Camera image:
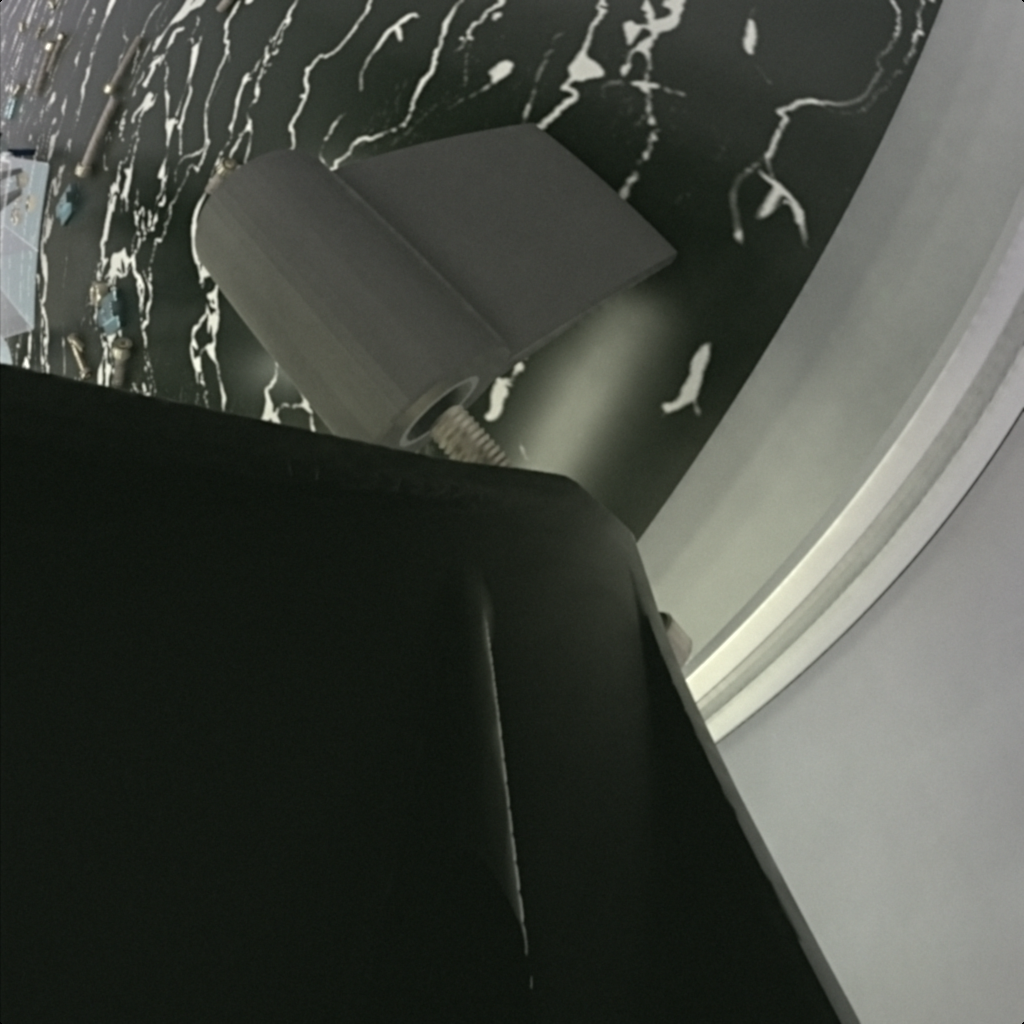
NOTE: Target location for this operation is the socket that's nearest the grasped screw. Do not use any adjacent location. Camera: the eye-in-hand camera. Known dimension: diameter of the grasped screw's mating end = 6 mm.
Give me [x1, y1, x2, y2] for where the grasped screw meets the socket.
[360, 310, 520, 470]
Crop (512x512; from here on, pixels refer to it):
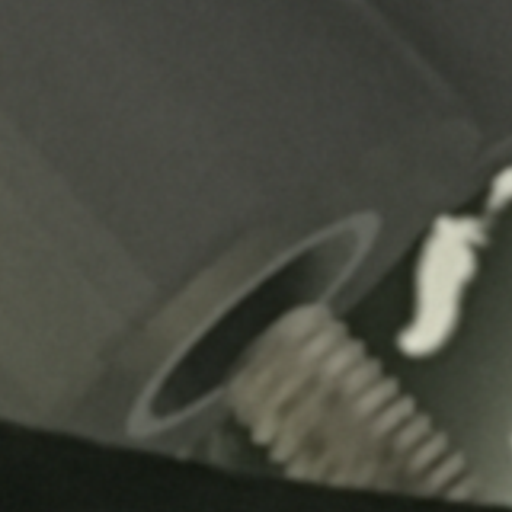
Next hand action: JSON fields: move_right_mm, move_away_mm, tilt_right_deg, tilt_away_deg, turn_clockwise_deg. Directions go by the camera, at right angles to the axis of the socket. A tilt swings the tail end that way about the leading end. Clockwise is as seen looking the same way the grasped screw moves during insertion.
{"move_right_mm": 0.2, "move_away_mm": 1.5, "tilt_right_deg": -1, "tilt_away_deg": -1, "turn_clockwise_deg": 0}
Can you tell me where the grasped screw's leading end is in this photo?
(265, 345)
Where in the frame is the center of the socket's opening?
(254, 326)
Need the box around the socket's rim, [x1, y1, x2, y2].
[147, 230, 359, 419]
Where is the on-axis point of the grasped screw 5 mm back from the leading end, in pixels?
(346, 434)
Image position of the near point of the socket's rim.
(233, 302)
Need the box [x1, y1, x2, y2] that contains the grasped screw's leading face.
[210, 295, 320, 394]
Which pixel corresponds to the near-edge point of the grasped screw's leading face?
(256, 335)
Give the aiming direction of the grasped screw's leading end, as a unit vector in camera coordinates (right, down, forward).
[-0.67, -0.74, -0.05]
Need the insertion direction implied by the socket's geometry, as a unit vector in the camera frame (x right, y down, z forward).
[-0.66, -0.75, -0.04]
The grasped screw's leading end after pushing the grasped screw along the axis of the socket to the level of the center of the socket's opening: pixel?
(246, 323)
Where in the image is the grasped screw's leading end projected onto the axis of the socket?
(273, 348)
